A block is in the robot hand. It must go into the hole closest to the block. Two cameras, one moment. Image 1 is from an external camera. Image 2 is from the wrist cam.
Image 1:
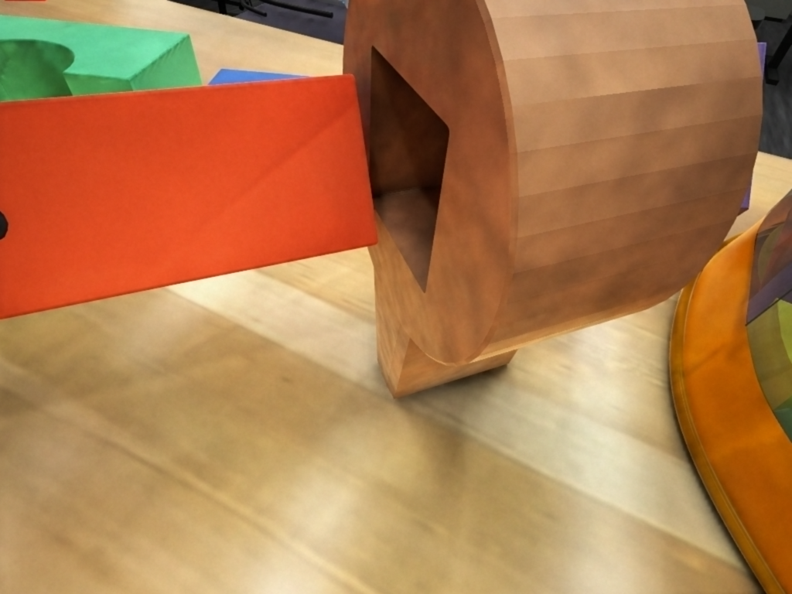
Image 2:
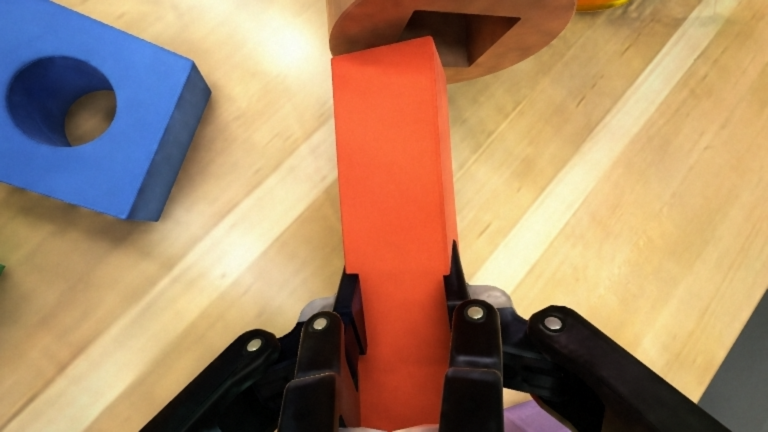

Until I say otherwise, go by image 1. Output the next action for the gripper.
Roll the block 31° clockwise, as seen from its back end. Shift the block 3.4 mm down in the image and 20.9 mm toward the camera. Then guide it straight in.
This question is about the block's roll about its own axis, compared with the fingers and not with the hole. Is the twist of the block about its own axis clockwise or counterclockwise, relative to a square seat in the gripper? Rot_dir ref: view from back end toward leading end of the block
counterclockwise
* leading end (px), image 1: (348, 165)
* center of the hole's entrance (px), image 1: (398, 172)
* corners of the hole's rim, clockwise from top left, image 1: (371, 44), (451, 128), (425, 295), (368, 198)
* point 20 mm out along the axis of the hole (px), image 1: (310, 186)
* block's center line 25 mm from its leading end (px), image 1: (249, 178)
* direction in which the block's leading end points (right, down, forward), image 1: [0.93, -0.22, 0.28]
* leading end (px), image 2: (392, 66)
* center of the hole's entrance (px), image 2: (446, 43)
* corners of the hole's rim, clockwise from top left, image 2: (414, 9), (523, 17), (468, 67), (383, 65)
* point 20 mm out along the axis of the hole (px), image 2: (450, 95)
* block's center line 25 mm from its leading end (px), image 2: (397, 130)
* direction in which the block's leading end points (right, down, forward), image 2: [-0.08, -1.00, 0.02]
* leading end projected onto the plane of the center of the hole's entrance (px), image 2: (391, 52)
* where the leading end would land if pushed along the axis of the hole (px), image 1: (369, 161)
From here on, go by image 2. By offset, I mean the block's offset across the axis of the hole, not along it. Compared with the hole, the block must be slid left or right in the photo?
Right
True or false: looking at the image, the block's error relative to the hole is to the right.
False
